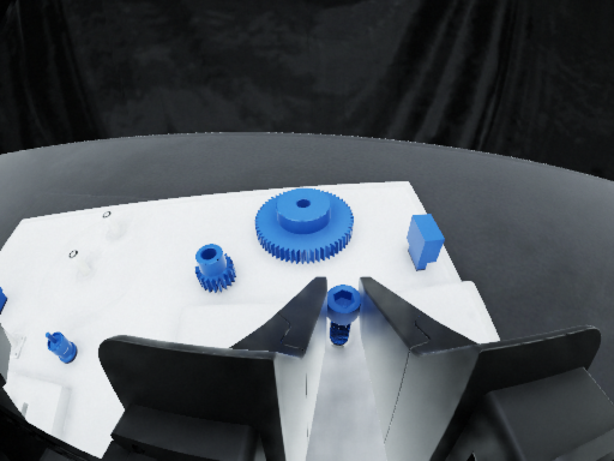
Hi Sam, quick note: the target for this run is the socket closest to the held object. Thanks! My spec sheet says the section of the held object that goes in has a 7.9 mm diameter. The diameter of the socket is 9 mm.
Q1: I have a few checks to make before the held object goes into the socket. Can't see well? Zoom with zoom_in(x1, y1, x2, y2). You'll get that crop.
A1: zoom_in(280, 270, 400, 390)
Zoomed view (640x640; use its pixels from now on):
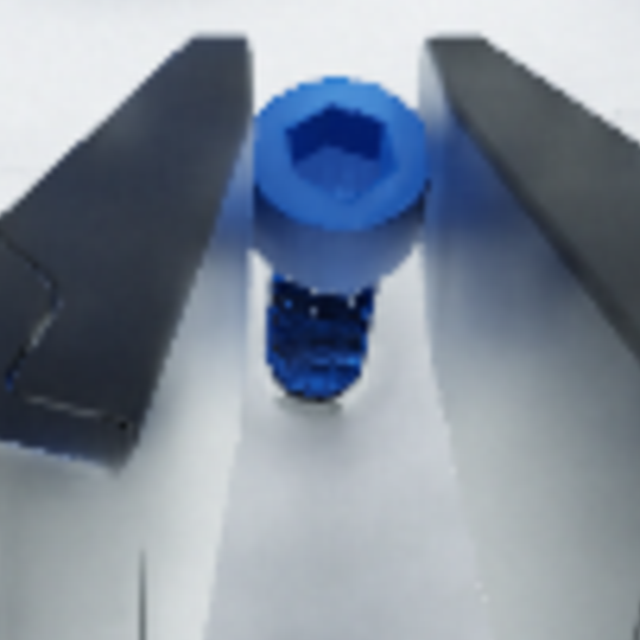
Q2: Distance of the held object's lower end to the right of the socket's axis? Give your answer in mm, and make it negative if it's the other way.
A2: -0.1
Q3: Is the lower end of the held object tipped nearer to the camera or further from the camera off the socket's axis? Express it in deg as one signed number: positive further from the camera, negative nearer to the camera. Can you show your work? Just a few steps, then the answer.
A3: Lower end at (314, 357)
20 mm back along its center line: (331, 216)
If it were straight, that would be at (329, 221)
The difference has a component of 5.2 px further from the camera
At about 12.43 px/mm, that's 5.2 / 12.43 = 0.4 mm
Its upper end leans asin(0.4 / 20) = 1° that way, so its lower end points nearer to the camera
Answer: -1
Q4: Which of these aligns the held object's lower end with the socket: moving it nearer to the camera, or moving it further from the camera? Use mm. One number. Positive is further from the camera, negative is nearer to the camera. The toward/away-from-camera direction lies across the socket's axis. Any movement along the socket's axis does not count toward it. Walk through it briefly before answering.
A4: Lower end at (314, 357), socket at (313, 367)
Gap along the axis ≈ 5.7 mm
Pushed straight in, it lands at (310, 389)
Its miss has a component of 22.8 px nearer to the camera
Scale that way ≈ 10.91 px/mm
Offset = 22.8 / 10.91 = 2.1 mm
Answer: 2.1
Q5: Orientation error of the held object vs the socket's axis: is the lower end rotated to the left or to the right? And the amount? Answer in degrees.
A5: 0°
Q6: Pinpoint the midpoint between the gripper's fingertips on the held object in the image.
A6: (321, 107)
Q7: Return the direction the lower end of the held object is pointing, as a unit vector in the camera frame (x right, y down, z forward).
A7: [0.02, 0.75, 0.66]
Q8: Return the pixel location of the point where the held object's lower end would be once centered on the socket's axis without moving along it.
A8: (317, 334)
